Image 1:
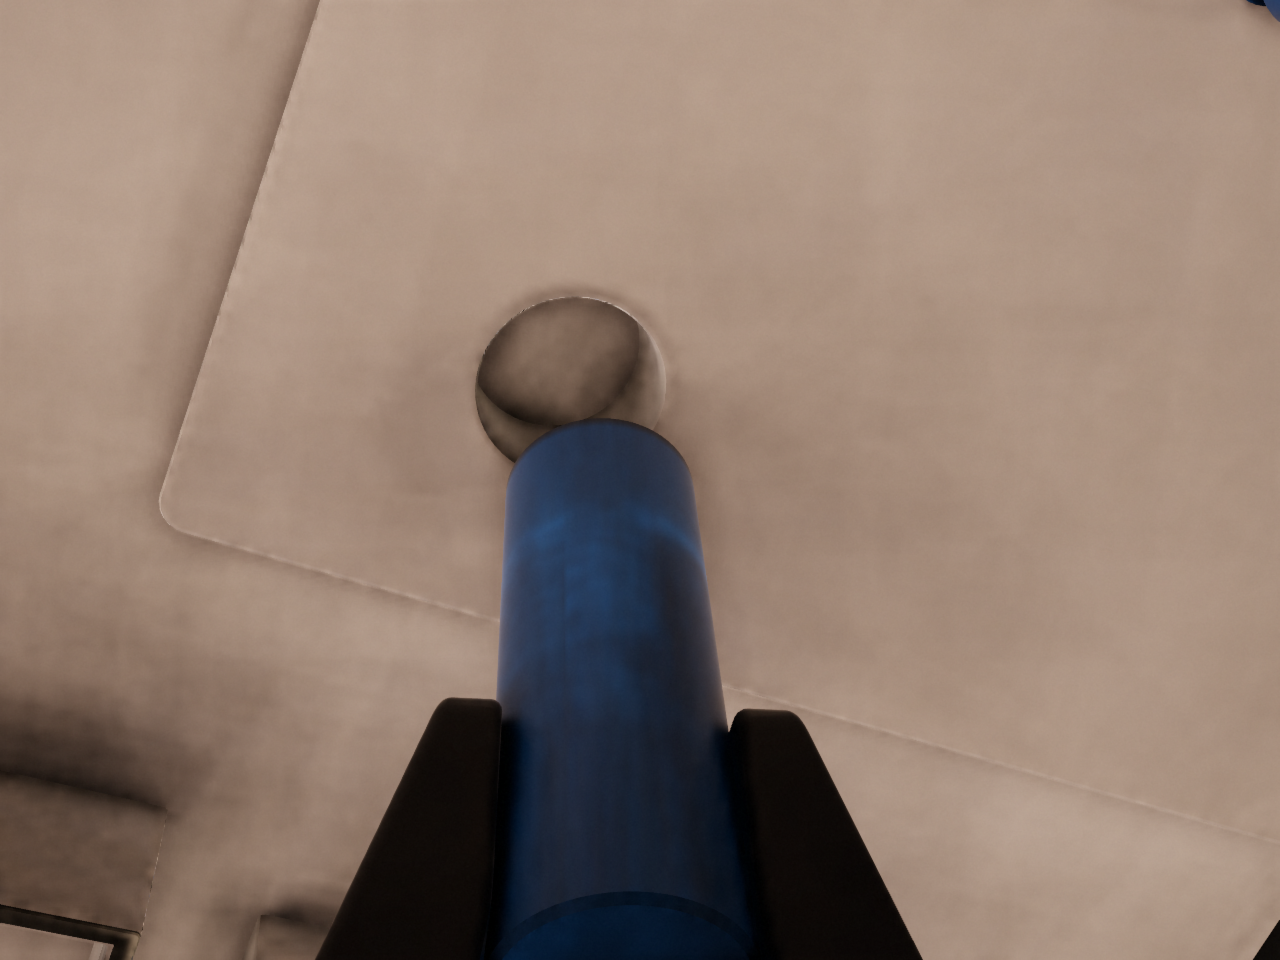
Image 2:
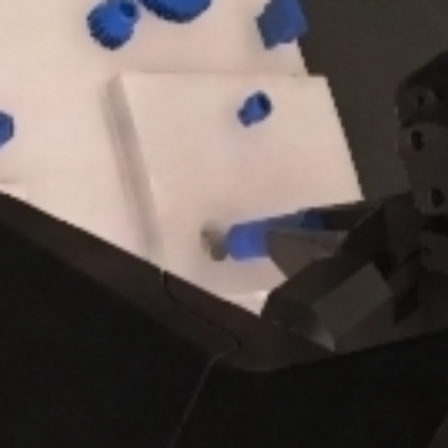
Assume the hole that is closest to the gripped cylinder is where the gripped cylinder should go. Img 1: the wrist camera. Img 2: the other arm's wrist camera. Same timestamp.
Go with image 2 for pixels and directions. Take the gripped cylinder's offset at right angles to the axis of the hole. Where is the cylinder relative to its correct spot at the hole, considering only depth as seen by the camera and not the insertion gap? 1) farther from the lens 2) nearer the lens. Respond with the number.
1

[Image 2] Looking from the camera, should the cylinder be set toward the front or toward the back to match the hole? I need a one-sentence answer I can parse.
It should be set toward the front.

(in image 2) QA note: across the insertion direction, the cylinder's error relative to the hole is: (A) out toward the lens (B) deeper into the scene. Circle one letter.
B

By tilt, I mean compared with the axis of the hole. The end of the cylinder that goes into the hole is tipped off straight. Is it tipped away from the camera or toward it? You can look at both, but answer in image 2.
away

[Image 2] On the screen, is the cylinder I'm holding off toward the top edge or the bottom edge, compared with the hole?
bottom

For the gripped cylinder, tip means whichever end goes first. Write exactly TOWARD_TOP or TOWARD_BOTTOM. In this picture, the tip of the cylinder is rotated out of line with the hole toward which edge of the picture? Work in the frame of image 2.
TOWARD_TOP

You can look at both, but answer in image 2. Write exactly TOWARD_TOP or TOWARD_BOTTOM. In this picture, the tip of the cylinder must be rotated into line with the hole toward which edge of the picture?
TOWARD_BOTTOM

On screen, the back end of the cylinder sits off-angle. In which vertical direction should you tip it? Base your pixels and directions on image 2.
Up
